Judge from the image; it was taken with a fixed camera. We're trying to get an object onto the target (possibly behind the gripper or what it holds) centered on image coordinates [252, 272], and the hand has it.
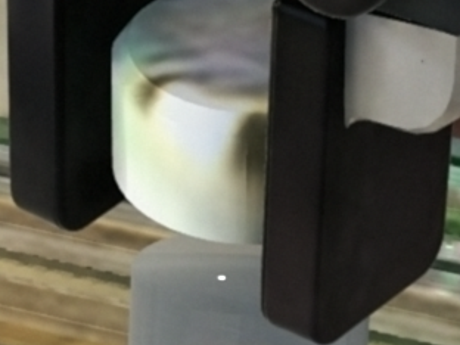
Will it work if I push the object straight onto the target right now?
Not yet. Swing the object's upper end 15 degrees away from the camera, pivoting on its bottom. Shift the object 0.001 m right. Then slide it straight on.
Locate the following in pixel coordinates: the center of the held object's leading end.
(251, 163)
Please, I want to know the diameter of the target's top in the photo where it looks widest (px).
241 px
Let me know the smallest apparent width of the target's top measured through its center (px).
88 px
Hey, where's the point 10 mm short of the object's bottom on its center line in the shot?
(253, 77)
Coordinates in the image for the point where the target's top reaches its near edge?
(249, 318)
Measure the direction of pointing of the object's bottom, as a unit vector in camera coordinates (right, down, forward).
[-0.04, 0.77, 0.64]
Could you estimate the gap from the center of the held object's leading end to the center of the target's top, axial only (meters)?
0.011 m
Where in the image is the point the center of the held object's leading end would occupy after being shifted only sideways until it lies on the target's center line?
(258, 164)
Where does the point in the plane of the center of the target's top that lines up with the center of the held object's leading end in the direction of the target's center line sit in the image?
(245, 271)
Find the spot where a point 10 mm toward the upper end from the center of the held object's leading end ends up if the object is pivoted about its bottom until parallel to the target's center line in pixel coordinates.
(256, 66)
